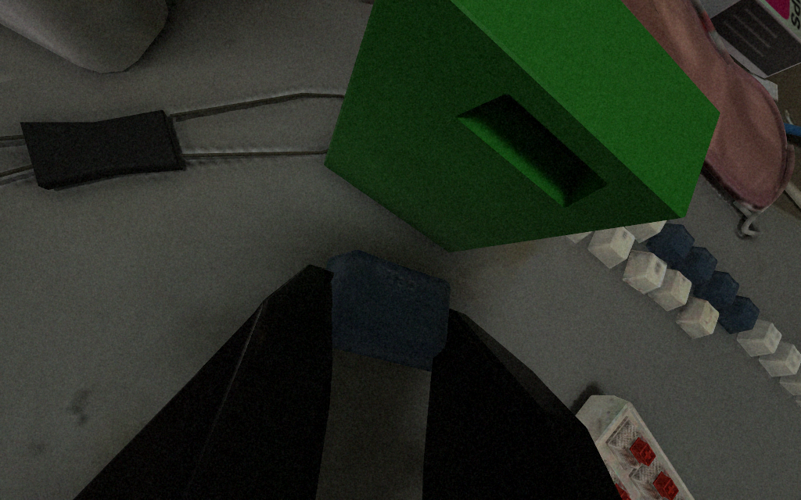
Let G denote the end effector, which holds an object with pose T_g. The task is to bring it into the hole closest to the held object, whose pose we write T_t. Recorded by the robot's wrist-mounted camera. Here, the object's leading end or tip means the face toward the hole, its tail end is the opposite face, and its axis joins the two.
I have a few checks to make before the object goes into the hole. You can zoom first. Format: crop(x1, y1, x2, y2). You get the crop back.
crop(300, 0, 720, 420)
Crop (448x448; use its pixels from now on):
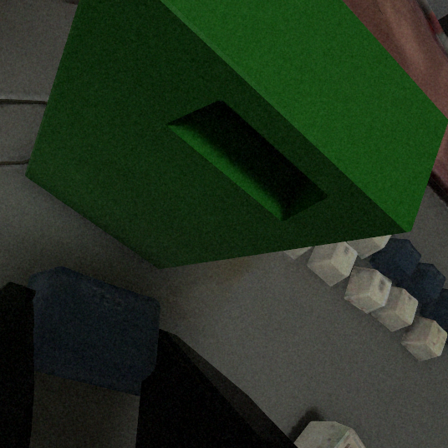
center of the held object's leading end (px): (102, 286)
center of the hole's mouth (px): (249, 164)
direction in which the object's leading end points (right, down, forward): [0.16, -0.87, 0.47]
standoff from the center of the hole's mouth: 28.8 mm
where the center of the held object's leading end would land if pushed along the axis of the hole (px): (166, 176)
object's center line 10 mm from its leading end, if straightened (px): (77, 330)
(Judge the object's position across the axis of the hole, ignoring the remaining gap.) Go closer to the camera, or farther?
Closer.
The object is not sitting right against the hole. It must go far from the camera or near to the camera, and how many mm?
Near to the camera, by 15.3 mm.
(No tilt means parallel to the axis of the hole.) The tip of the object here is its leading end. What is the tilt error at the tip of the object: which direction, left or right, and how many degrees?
Left, 19°
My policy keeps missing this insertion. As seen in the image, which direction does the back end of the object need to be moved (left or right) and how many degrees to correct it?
Left, 19 degrees
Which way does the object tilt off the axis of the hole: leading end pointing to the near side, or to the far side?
far side
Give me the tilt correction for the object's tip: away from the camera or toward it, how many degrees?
Toward the camera, 13°
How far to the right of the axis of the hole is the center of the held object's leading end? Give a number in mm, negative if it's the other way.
-13.0
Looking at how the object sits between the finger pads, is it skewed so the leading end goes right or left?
left
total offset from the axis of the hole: 20.1 mm
